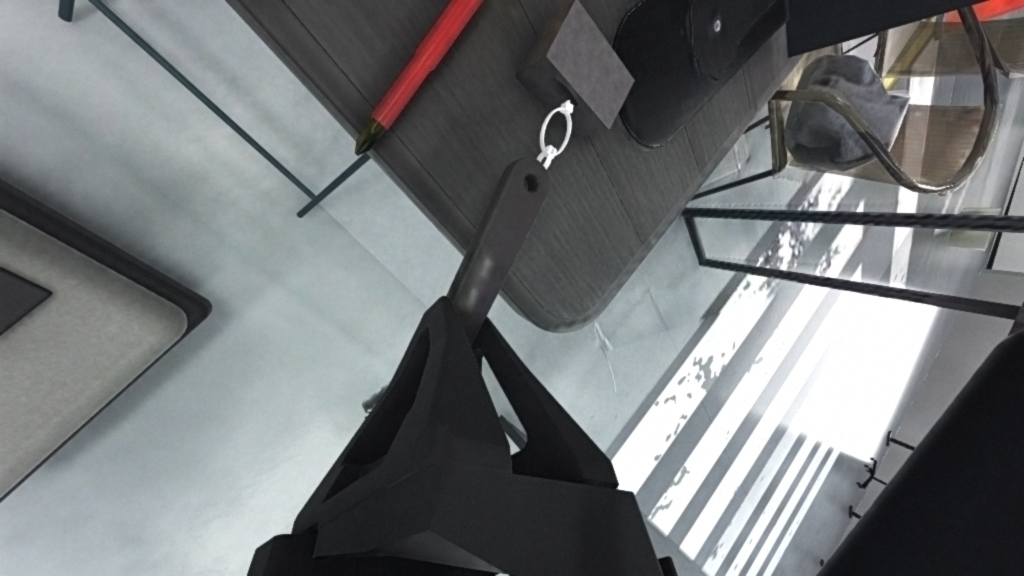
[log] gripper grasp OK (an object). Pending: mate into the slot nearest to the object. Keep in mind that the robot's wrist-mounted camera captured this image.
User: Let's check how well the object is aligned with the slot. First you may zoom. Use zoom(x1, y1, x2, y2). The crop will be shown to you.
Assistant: zoom(470, 30, 650, 210)
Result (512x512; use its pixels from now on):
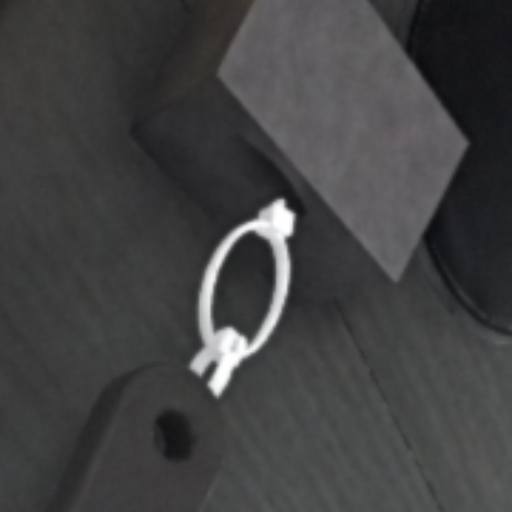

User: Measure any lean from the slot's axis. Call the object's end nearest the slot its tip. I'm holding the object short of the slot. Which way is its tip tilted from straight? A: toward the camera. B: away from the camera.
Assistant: B

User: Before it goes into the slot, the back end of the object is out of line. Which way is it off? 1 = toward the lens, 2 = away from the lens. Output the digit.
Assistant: 1

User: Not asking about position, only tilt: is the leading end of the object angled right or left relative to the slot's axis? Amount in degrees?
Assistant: left, 2°

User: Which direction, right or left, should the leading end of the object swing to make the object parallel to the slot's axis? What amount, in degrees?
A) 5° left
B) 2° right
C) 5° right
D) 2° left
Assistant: B

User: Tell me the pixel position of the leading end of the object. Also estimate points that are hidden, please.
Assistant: (283, 206)

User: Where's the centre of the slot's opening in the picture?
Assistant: (267, 178)

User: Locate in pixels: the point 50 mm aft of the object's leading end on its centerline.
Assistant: (161, 467)

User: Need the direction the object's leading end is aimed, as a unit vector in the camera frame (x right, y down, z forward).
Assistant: [0.41, -0.90, 0.11]

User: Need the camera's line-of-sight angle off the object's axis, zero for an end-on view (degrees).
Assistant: 53°

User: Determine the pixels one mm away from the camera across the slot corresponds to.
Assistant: 3.9

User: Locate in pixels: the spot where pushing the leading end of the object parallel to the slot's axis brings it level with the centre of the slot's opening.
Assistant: (291, 191)

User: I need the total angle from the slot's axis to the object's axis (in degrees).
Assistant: 5°
